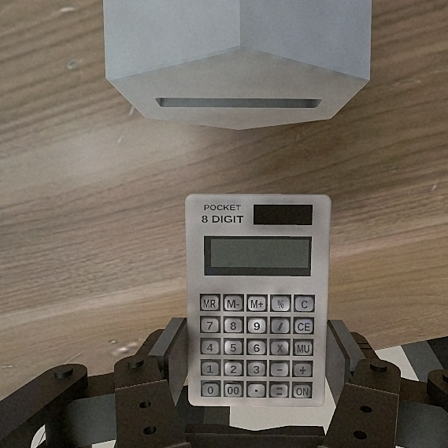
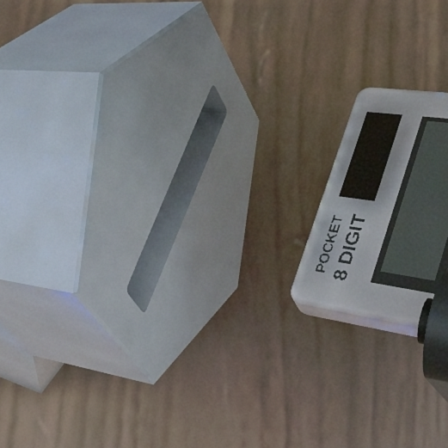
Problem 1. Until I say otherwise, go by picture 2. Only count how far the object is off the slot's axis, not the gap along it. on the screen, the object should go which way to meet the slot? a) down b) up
a

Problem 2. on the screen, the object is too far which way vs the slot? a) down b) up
b

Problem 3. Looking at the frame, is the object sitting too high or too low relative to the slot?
Too high

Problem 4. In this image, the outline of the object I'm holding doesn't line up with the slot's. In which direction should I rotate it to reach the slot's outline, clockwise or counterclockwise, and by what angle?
Clockwise, 3°.

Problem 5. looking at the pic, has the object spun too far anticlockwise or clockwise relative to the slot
anticlockwise

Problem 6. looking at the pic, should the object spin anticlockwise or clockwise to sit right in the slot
clockwise

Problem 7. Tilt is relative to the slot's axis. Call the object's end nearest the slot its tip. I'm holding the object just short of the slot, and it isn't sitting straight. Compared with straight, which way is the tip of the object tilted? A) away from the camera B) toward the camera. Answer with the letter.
B

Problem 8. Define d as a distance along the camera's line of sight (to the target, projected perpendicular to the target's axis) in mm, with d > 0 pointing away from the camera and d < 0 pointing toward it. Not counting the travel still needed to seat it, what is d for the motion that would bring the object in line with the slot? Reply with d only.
-8.3

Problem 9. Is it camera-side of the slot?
No.

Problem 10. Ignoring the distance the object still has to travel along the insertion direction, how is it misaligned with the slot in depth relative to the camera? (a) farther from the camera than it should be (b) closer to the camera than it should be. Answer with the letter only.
a
